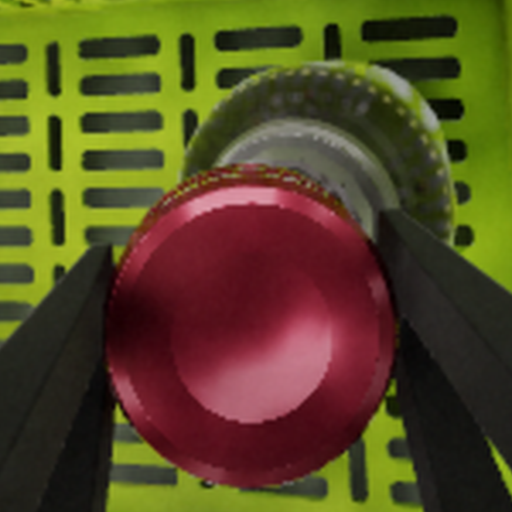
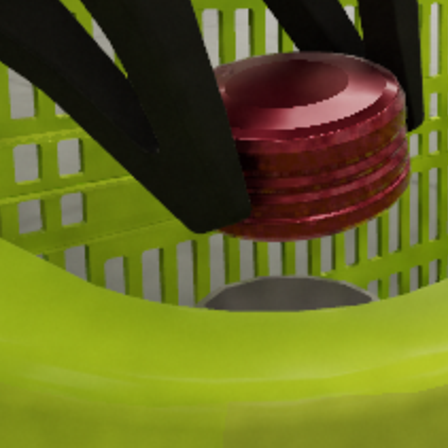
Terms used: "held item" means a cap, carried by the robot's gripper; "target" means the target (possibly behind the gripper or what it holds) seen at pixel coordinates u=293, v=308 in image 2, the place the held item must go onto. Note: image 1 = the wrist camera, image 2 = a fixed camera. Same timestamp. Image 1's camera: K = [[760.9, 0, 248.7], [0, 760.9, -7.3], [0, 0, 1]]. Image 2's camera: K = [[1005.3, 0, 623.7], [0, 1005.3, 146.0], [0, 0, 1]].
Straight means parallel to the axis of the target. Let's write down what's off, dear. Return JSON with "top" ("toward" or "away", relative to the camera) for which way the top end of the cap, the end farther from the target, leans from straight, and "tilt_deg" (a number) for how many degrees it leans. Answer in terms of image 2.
{"top": "toward", "tilt_deg": 12}
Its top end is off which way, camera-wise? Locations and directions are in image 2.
Toward the camera.
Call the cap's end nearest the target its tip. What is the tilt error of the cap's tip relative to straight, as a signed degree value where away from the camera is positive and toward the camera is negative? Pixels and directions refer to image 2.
+12°
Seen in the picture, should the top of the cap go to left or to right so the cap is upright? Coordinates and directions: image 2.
right
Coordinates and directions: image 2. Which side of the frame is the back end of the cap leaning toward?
Left
